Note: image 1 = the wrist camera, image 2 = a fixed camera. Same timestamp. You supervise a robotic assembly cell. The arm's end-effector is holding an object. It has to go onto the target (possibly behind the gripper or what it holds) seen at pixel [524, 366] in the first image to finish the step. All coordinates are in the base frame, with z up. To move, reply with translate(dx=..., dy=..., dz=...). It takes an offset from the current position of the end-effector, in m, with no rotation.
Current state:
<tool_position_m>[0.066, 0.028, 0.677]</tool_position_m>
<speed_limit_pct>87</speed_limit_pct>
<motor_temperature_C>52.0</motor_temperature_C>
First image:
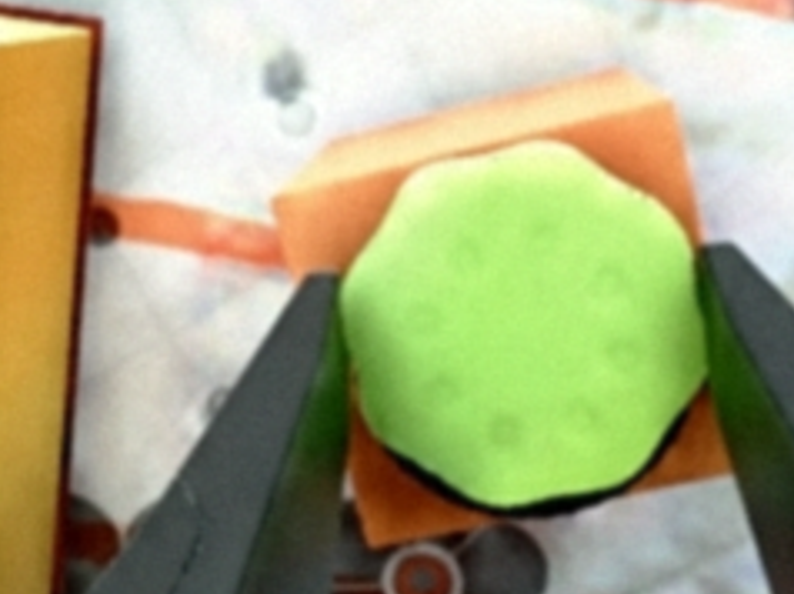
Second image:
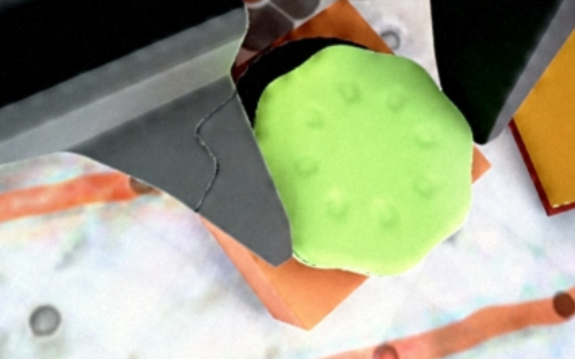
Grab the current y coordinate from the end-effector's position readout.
0.028
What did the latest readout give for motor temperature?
52.0 C
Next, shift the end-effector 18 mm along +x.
translate(dx=0.018, dy=0.000, dz=0.000)
